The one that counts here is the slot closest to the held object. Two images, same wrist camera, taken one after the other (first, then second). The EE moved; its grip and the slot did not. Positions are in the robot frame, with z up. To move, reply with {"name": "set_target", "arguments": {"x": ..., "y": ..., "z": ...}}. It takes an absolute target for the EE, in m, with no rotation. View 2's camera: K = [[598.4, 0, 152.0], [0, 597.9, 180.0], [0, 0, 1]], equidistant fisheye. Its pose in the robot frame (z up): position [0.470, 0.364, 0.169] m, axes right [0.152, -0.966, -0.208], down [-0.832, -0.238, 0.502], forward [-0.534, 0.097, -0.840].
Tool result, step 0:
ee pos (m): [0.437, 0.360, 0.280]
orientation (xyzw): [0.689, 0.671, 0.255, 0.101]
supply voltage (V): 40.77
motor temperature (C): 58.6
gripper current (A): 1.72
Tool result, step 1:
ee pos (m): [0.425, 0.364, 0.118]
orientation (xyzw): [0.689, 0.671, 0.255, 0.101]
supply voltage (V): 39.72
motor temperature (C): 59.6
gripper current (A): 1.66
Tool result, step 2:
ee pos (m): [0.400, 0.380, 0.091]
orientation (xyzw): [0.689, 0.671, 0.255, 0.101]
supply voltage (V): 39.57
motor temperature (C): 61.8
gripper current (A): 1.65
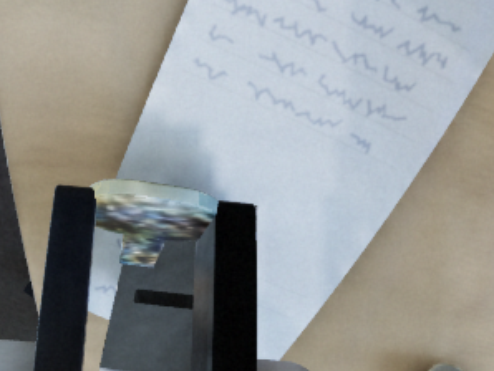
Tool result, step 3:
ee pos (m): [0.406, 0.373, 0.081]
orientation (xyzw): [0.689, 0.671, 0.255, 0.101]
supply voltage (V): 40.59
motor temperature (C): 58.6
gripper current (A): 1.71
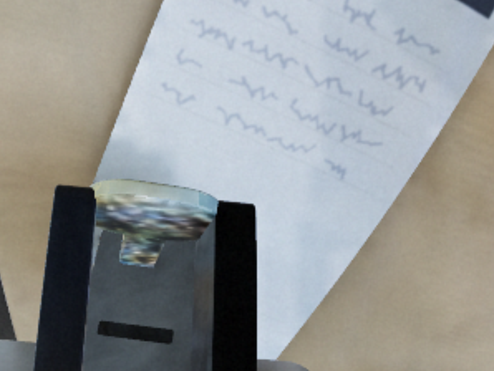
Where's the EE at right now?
[0.406, 0.373, 0.081]
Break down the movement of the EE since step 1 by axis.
[-0.019, 0.009, -0.037]
